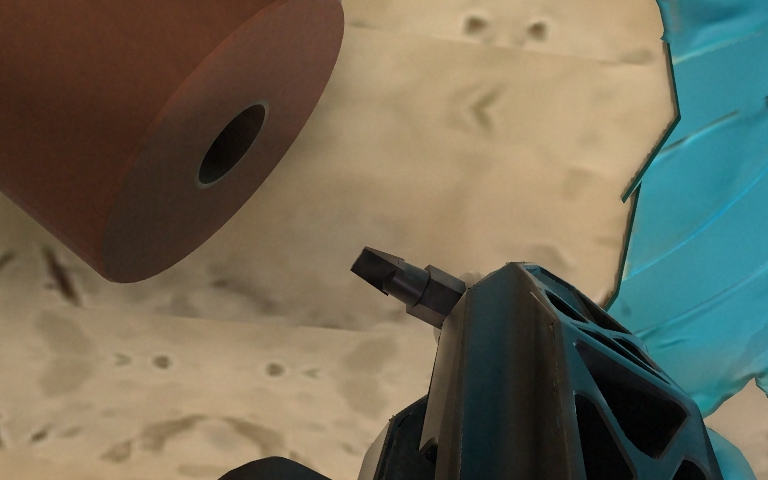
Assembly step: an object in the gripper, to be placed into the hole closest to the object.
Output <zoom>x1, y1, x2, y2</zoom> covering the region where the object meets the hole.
<zoom>60, 0, 510, 450</zoom>
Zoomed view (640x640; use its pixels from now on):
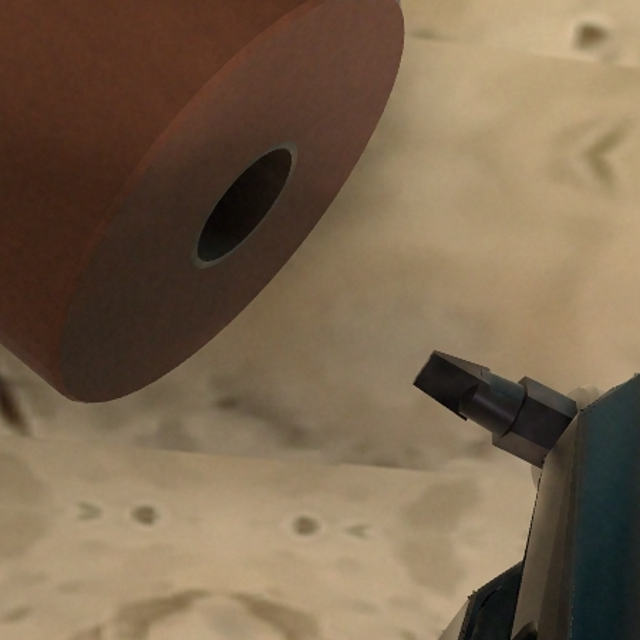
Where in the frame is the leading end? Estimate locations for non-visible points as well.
(423, 367)
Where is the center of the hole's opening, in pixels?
(245, 205)
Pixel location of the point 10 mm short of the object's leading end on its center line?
(513, 412)
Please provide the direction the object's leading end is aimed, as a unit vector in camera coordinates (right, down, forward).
[-0.86, -0.44, -0.26]
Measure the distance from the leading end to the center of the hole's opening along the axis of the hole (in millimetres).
23.6
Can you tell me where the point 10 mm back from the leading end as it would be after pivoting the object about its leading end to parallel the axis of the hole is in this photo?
(506, 433)
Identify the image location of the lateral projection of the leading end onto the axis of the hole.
(434, 354)
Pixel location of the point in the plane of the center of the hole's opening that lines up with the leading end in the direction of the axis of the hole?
(233, 217)
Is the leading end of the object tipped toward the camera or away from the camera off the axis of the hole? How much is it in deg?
22° toward
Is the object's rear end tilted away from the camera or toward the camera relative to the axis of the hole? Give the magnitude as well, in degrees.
22° away
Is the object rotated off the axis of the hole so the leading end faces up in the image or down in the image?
down
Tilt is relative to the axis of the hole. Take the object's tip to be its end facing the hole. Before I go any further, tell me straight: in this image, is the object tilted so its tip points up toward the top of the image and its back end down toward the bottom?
No
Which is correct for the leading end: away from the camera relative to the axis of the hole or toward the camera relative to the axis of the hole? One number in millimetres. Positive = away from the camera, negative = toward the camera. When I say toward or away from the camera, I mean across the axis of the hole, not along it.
-0.6
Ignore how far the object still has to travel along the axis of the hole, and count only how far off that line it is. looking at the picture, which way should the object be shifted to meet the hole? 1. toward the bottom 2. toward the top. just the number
2
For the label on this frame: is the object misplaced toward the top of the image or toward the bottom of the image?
Bottom
